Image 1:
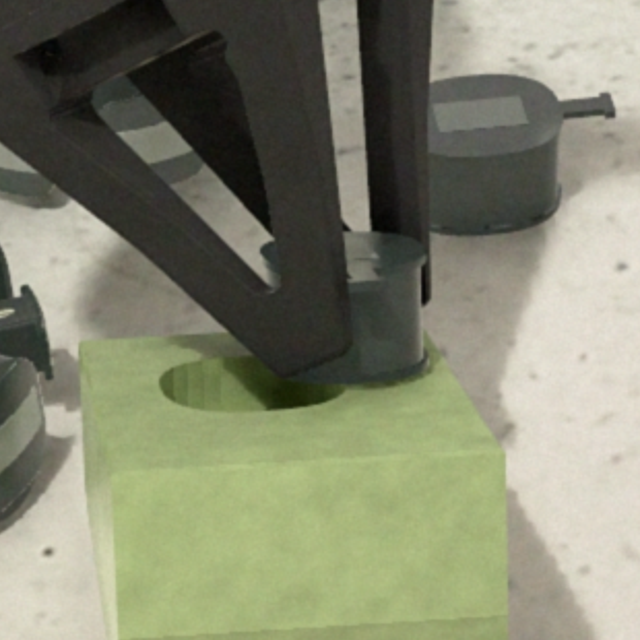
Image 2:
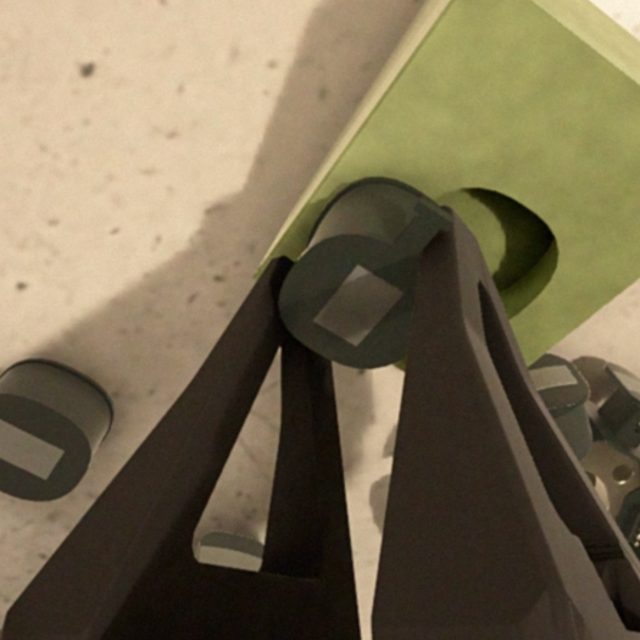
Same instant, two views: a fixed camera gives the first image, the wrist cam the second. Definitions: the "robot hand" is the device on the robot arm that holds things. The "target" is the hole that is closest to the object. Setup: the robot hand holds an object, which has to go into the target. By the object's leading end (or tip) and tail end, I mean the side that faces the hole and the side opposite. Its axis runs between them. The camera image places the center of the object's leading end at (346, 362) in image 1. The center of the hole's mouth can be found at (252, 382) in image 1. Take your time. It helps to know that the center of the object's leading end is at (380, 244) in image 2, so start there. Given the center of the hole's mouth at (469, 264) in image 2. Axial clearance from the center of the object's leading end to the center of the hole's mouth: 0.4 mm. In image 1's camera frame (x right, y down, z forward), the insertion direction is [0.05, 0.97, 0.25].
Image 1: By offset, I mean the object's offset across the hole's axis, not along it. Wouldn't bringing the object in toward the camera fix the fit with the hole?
Yes
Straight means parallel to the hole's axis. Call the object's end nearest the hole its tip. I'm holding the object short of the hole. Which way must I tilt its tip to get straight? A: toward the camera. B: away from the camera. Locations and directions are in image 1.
B
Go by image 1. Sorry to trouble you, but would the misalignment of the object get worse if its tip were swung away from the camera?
No
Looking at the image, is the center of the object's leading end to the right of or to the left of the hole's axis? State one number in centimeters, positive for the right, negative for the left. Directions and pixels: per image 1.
1.65
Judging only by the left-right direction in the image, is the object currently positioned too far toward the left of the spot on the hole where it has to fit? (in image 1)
No
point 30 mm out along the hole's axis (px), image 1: (246, 214)
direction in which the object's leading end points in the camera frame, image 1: [0.05, 0.97, 0.22]
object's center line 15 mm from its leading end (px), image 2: (363, 289)
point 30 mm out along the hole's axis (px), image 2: (453, 365)
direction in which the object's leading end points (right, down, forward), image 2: [0.21, -0.58, 0.79]
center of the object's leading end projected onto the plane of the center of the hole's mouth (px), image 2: (380, 243)
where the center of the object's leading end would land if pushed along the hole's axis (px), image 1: (346, 365)
